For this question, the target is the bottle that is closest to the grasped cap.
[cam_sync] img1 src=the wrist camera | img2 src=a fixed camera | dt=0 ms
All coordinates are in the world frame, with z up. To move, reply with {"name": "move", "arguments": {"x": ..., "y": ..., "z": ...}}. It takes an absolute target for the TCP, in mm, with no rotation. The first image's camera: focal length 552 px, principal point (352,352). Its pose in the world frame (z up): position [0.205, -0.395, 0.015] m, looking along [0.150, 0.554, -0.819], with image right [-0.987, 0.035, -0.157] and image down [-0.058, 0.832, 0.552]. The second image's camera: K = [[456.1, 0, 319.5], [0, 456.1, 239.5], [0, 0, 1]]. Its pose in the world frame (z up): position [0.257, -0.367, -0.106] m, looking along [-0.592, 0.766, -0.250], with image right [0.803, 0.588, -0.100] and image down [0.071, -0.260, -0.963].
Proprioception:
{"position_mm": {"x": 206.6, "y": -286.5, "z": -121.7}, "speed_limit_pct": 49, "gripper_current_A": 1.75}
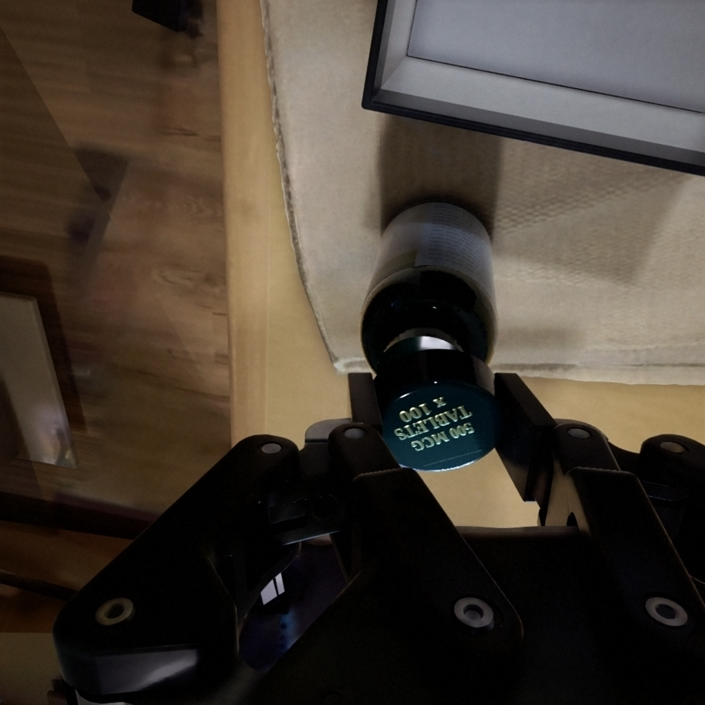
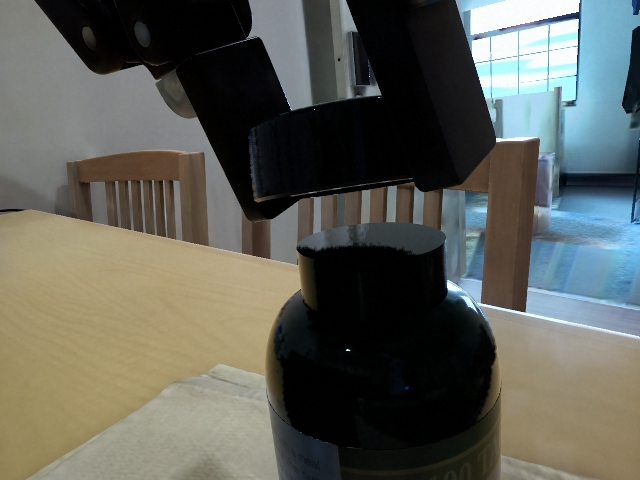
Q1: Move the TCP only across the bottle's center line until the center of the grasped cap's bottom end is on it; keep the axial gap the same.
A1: {"name": "move", "arguments": {"x": 209.9, "y": -286.5, "z": -121.7}}
